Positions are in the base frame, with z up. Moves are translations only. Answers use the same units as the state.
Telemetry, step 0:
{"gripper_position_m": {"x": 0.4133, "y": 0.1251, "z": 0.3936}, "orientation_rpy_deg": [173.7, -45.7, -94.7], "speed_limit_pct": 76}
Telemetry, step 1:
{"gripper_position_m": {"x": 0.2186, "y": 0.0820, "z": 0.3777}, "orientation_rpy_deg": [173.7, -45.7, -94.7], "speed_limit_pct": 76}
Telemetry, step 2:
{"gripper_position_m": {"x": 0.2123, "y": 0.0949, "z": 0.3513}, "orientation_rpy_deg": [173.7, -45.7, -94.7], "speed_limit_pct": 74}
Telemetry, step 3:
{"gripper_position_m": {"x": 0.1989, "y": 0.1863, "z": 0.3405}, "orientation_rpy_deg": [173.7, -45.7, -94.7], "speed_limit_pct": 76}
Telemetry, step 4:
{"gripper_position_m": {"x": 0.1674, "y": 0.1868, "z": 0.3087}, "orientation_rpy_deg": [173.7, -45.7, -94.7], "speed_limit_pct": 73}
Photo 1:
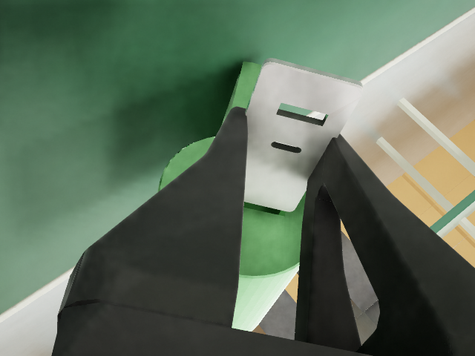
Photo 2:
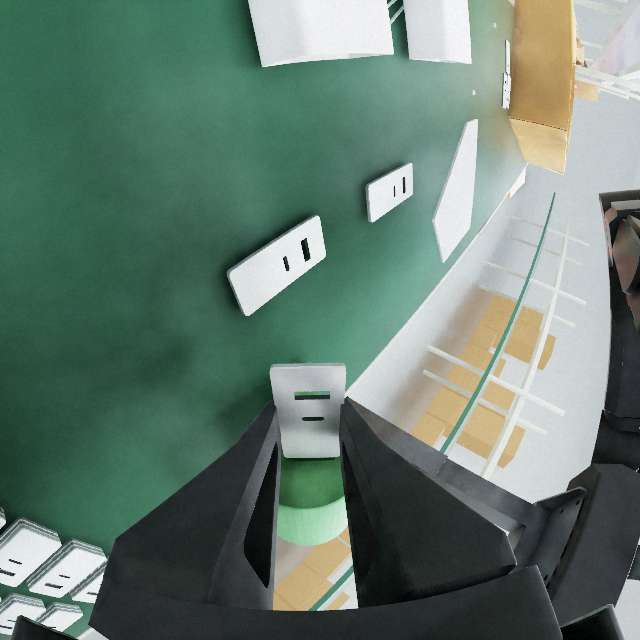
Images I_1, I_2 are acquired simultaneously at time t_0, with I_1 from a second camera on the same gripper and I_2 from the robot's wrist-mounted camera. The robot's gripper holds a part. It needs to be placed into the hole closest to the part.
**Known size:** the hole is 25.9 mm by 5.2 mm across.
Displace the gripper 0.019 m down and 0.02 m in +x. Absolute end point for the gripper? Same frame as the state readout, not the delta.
{"x": 0.1874, "y": 0.1868, "z": 0.2897}

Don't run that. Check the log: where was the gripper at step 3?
{"x": 0.1989, "y": 0.1863, "z": 0.3405}
